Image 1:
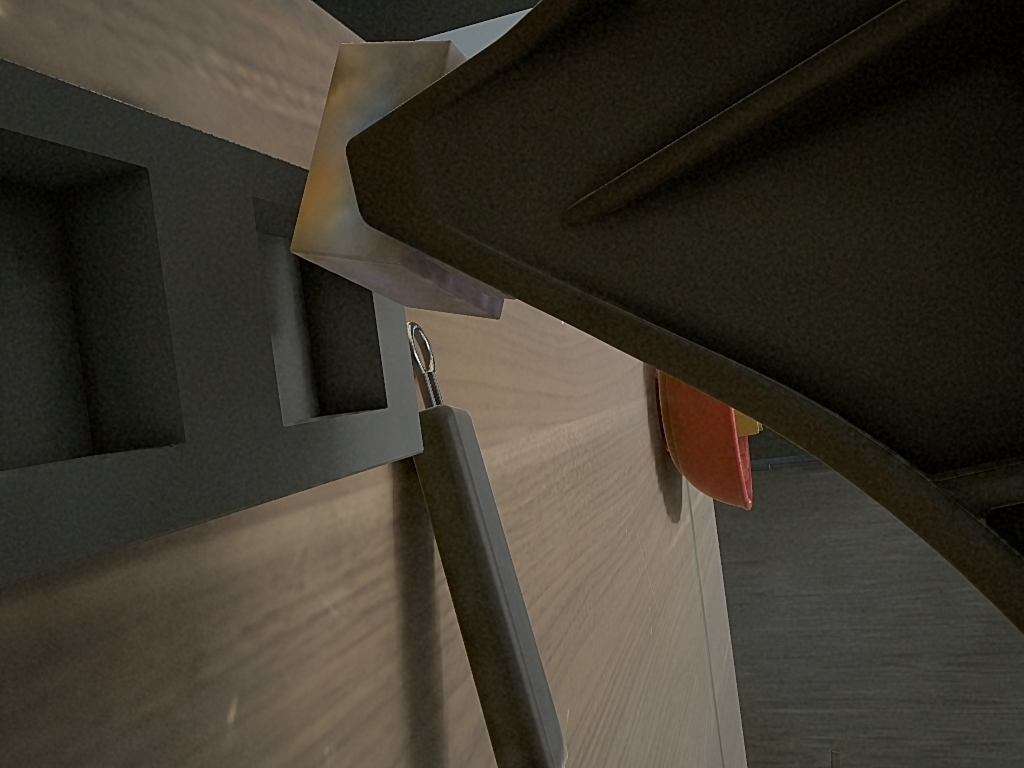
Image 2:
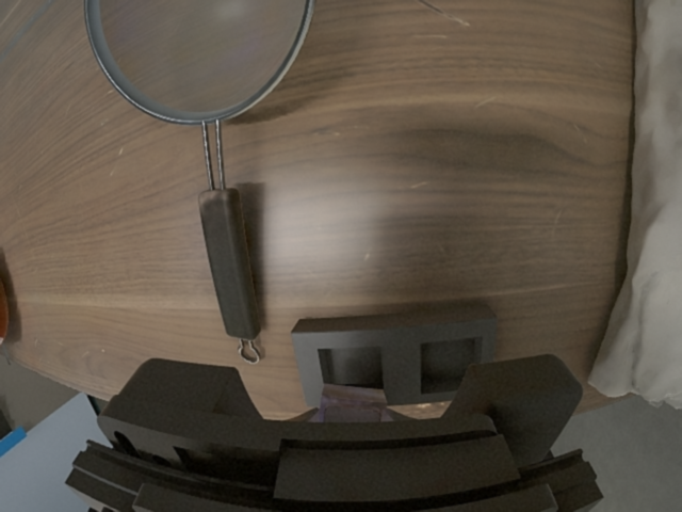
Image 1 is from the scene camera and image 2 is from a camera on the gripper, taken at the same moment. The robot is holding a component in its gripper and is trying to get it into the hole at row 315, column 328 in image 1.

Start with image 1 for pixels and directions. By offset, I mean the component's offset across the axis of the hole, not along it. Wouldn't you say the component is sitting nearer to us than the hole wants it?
No
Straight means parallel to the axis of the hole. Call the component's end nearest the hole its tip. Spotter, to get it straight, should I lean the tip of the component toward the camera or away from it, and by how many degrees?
Toward the camera, 12°
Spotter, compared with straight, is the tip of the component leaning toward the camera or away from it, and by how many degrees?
Away from the camera, 12°
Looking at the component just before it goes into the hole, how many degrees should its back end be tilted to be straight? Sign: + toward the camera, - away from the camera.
-12°
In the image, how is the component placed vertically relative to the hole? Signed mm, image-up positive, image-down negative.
+18.5 mm
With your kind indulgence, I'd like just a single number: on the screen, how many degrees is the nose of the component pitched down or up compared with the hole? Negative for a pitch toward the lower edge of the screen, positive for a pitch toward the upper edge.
+14°
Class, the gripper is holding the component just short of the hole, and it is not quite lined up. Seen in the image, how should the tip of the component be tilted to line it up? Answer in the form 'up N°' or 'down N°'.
down 14°
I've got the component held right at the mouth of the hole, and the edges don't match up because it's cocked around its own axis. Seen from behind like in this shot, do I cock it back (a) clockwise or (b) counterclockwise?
b
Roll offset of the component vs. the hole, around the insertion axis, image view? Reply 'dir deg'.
cw 13
